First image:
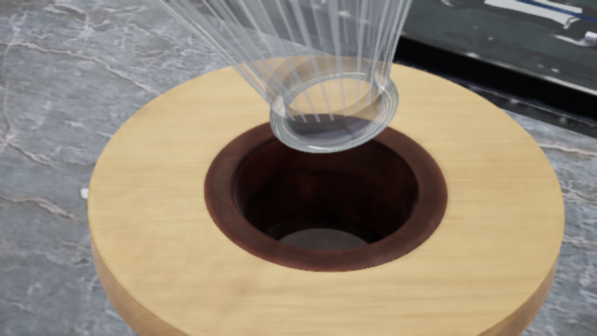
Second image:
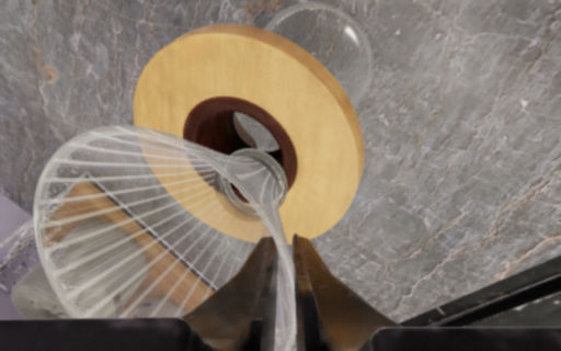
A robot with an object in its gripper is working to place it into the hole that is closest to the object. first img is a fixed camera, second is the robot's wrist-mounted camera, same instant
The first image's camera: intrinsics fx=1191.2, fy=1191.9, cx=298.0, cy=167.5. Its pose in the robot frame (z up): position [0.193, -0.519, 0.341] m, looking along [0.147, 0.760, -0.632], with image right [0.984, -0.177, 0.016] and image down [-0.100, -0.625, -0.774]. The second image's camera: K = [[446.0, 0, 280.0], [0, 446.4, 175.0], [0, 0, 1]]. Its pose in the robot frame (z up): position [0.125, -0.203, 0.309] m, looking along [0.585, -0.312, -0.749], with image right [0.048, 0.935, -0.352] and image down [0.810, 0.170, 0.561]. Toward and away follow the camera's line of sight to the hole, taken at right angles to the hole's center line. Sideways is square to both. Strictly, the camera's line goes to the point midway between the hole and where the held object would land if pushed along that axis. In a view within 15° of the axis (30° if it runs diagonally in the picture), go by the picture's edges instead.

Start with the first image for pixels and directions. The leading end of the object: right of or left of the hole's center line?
right

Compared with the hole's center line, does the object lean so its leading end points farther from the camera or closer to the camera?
farther

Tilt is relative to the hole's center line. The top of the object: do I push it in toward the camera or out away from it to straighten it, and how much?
Out away from the camera, 3.0 degrees

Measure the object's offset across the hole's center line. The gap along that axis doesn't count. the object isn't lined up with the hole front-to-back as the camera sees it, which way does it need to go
forward, toward the camera

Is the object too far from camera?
Yes

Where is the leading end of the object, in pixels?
[334, 111]

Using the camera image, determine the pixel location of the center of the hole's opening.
[325, 186]

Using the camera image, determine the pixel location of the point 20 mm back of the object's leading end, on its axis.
[318, 49]

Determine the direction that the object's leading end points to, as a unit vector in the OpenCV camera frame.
[0.21, 0.73, 0.65]

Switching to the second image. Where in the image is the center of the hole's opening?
[238, 154]

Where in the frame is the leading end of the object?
[254, 181]

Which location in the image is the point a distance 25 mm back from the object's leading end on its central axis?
[230, 204]

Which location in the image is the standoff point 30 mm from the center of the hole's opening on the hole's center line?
[209, 189]

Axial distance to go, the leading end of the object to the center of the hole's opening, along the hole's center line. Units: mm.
13 mm

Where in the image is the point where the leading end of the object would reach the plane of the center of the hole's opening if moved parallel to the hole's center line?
[264, 166]

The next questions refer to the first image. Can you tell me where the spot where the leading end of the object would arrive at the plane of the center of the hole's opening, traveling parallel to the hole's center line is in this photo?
[332, 150]
